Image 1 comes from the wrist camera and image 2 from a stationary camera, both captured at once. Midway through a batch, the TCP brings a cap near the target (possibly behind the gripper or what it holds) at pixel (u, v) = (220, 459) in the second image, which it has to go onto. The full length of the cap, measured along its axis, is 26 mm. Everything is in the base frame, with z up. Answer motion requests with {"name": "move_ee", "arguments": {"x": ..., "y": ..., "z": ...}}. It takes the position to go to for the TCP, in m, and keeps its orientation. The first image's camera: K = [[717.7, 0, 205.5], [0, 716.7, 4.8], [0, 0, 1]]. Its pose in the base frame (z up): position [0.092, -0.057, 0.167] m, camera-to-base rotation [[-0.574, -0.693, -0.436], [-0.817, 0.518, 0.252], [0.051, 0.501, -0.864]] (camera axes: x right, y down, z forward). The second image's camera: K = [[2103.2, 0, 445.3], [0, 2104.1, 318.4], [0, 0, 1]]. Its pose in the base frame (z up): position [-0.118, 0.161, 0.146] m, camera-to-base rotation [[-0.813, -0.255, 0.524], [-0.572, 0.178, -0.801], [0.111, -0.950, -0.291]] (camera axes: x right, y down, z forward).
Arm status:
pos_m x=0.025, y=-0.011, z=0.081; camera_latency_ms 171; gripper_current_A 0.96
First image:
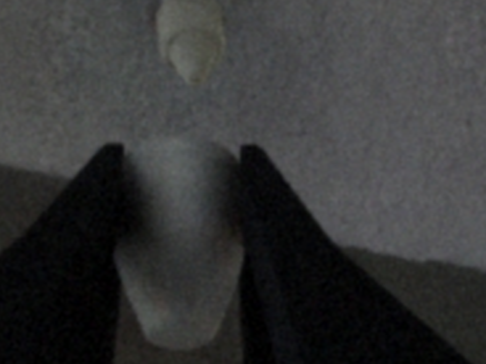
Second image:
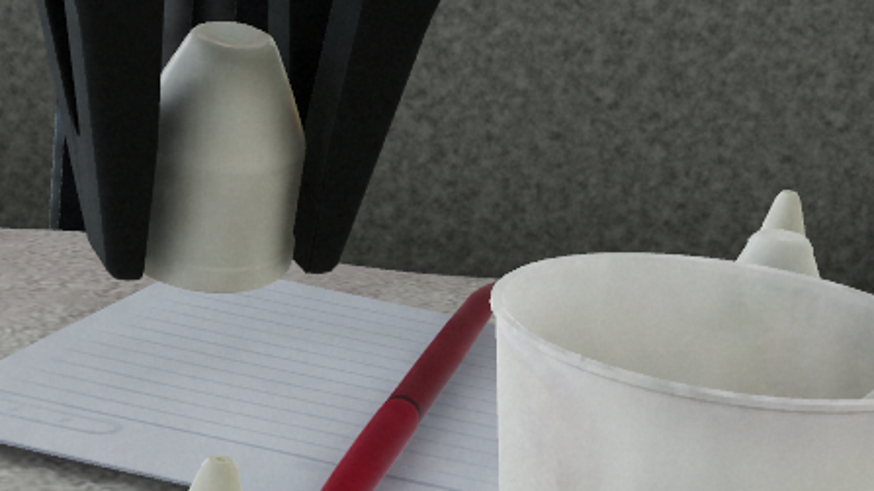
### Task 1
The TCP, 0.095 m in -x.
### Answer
{"name": "move_ee", "arguments": {"x": -0.070, "y": -0.011, "z": 0.081}}
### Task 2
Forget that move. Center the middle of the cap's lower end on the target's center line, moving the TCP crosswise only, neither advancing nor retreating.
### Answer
{"name": "move_ee", "arguments": {"x": 0.023, "y": -0.014, "z": 0.081}}
